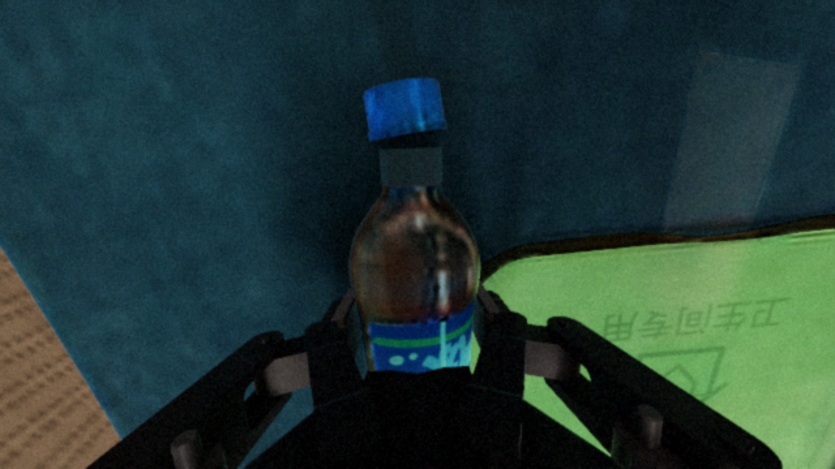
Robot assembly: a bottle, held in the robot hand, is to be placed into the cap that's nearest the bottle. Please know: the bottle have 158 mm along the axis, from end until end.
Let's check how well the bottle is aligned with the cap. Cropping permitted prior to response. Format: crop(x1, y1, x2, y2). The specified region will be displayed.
crop(250, 70, 530, 350)
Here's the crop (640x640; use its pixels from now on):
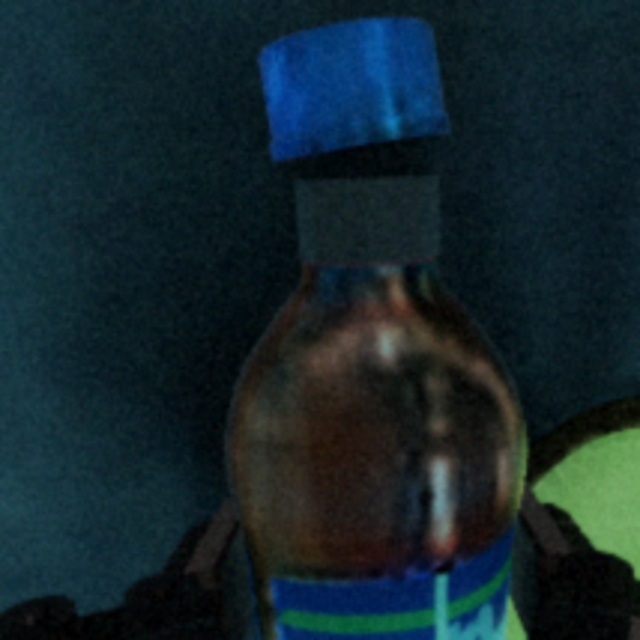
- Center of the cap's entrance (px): (361, 146)
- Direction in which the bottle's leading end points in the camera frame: [-0.03, -0.95, -0.30]
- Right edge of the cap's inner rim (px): (439, 133)
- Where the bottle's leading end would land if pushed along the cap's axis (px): (362, 146)
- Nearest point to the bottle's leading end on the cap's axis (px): (366, 178)
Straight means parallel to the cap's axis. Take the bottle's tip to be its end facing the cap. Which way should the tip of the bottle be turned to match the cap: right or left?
Left
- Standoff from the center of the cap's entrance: 5 mm
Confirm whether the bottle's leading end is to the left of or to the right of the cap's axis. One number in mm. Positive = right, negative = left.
0
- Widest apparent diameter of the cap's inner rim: 155 px
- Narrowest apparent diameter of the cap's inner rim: 4 px
